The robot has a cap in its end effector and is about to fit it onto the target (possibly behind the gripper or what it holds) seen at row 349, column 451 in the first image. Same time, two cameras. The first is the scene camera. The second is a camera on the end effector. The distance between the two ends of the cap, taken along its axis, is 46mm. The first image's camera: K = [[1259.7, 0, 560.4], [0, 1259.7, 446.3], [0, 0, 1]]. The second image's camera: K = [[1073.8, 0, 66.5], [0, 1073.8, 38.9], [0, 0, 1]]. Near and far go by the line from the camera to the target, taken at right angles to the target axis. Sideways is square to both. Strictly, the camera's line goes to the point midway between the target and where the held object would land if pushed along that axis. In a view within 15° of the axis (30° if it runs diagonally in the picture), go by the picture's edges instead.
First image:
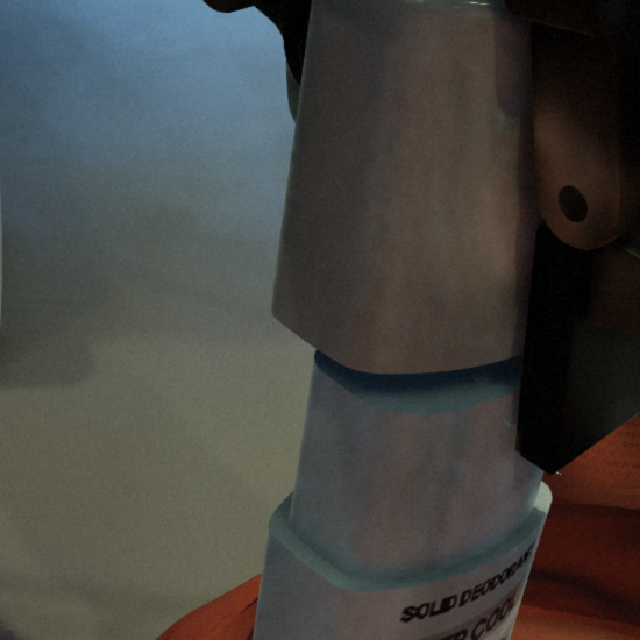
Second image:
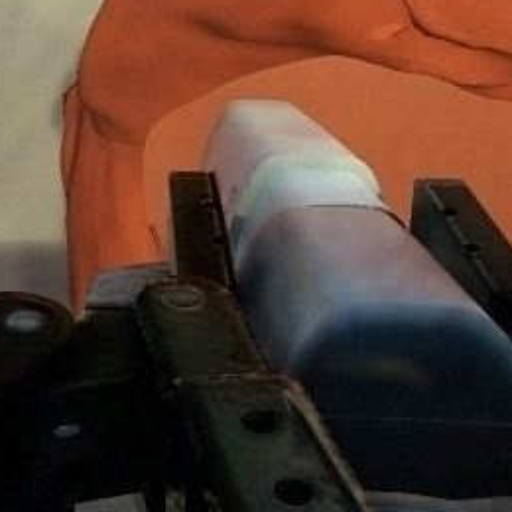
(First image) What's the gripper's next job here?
Shift the cap 3.5 mm to the right and 0.8 mm nearer to the camera. Then push it straight on.
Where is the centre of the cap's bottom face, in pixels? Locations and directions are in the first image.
(434, 304)
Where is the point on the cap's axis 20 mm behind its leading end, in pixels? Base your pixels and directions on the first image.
(463, 165)
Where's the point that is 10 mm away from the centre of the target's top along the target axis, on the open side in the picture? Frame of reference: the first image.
(465, 284)
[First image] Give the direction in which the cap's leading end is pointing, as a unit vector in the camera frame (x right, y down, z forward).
[-0.23, 0.82, 0.52]
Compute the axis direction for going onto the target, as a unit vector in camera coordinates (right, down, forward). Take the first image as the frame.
[-0.23, 0.82, 0.52]
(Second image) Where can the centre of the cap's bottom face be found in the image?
(323, 359)
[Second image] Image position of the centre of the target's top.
(339, 335)
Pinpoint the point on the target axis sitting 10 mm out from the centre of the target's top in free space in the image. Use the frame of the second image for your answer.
(353, 360)
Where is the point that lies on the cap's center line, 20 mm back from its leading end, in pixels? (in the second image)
(353, 418)
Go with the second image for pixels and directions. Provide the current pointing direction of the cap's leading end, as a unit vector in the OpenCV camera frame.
[0.05, -0.08, 1.00]
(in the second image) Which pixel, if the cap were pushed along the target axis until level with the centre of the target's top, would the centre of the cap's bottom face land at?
(316, 344)
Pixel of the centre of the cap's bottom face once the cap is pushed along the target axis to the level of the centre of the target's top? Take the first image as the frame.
(427, 341)
